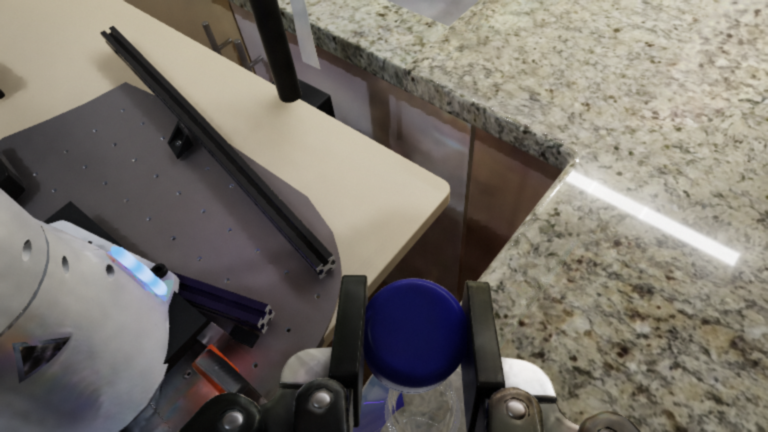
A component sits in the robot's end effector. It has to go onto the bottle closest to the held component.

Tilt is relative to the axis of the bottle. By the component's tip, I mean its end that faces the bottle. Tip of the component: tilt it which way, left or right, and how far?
5° to the right
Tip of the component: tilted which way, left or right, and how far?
5° to the left
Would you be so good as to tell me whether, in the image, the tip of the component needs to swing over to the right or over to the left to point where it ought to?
It needs to swing 5° over to the right.
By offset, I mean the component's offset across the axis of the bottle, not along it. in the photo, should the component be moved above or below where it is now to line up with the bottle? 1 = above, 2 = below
2
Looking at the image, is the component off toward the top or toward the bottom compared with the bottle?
It's off toward the top of the image.
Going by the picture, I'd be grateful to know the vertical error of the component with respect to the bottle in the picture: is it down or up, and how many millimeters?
Up, 6 mm
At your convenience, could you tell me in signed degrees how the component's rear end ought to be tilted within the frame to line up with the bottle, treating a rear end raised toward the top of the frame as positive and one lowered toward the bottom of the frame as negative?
+9°
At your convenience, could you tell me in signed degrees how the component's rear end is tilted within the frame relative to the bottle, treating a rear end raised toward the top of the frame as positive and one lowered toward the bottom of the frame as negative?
-9°
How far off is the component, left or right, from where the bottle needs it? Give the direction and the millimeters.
2 mm left
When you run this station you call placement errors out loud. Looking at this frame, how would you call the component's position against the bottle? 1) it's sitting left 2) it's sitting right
1
